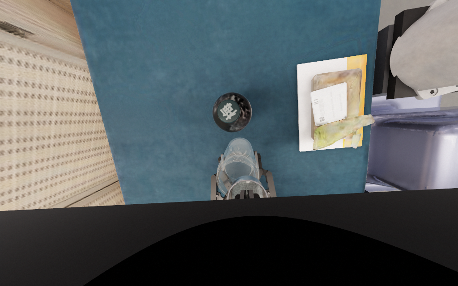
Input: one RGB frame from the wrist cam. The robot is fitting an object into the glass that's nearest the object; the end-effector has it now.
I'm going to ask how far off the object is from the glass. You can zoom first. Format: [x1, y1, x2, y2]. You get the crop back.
[190, 150, 290, 250]
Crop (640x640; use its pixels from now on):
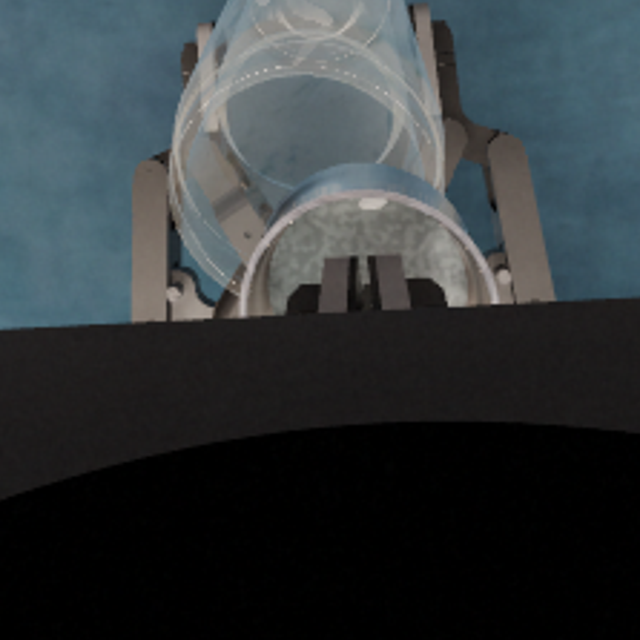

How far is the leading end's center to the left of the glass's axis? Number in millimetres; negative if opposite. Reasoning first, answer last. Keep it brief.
Leading end at (365, 267), glass at (303, 192)
Gap along the axis ≈ 3.0 mm
Pushed straight in, it lands at (365, 259)
Its miss has a component of 61.7 px to the right
Scale that way ≈ 4.51 px/mm
Offset = 61.7 / 4.51 = 13.7 mm
Final answer: -13.7

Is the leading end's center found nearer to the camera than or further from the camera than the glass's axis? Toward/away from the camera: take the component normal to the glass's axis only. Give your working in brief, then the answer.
Leading end at (365, 267), glass at (303, 192)
Gap along the axis ≈ 3.0 mm
Pushed straight in, it lands at (365, 259)
Its miss has a component of 65.4 px further from the camera
Scale that way ≈ 4.13 px/mm
Offset = 65.4 / 4.13 = 15.8 mm
Final answer: Further

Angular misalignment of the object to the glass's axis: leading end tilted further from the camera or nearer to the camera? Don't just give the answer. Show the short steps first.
If it were straight, the object would be seen about 31° from end-on
It's seen about 25° from end-on
Its rear end leans 31 - 25 = 6° nearer to the camera, so its leading end points further from the camera
Final answer: Further
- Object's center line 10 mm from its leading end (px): (366, 288)
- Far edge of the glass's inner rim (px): (304, 303)
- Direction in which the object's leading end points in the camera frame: [0.11, -0.09, 0.99]
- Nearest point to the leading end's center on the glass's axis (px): (303, 198)
